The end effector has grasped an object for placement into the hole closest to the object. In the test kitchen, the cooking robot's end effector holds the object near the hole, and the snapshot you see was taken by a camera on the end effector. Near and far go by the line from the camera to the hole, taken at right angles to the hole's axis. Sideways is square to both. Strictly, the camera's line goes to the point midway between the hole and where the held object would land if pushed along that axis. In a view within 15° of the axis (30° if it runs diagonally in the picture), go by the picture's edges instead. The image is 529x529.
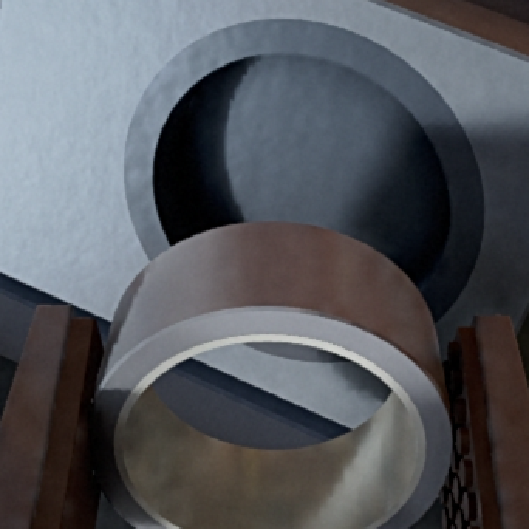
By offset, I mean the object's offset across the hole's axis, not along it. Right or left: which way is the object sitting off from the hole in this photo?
right
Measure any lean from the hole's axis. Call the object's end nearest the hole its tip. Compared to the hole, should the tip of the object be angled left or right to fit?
Right.
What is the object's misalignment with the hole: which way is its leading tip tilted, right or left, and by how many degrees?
Left, 18 degrees
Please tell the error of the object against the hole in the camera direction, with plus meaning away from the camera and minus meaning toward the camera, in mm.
+12.2 mm
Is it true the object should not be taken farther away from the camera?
Yes
